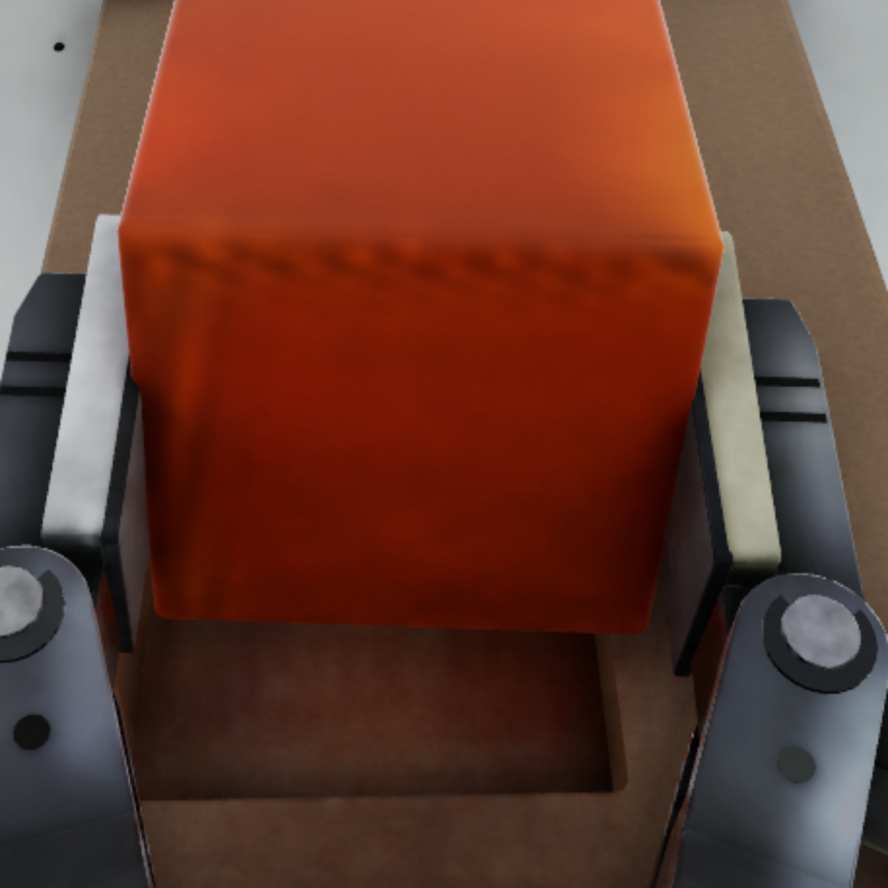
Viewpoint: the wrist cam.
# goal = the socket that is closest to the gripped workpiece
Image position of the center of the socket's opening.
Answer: (360, 572)
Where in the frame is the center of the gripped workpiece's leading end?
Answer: (401, 455)
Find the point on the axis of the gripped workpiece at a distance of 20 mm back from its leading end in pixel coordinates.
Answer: (407, 318)
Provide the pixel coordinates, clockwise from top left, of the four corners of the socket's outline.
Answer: (150, 400), (578, 386), (629, 791), (93, 802)
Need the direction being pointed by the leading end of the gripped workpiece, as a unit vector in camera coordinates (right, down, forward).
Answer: [-0.01, 0.78, 0.62]
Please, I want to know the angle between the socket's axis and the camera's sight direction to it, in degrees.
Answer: 36.0
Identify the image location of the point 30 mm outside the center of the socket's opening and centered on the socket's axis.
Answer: (342, 388)
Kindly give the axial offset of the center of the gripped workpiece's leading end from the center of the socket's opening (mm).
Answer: 6.8
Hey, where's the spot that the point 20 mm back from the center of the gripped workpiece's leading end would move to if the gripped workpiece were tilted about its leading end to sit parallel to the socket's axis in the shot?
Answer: (393, 330)
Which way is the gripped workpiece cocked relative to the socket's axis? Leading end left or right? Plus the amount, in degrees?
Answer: 4.7° left
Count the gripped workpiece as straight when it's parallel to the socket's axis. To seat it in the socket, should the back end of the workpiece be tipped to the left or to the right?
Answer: left
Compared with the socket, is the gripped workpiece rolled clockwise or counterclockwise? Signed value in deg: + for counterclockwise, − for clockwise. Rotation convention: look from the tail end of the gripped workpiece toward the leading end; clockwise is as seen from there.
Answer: -0.9
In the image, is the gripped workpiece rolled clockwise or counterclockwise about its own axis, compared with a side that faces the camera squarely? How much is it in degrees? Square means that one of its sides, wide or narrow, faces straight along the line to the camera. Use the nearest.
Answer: 1.6° counterclockwise
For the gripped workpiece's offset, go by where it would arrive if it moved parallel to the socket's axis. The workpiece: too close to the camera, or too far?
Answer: Too far
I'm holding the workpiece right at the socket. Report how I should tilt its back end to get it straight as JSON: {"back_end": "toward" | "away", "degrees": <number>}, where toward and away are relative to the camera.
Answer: {"back_end": "toward", "degrees": 5.0}
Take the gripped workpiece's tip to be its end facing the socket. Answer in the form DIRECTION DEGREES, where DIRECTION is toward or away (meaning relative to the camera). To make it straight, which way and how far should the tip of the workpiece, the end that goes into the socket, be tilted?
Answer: away 5.0
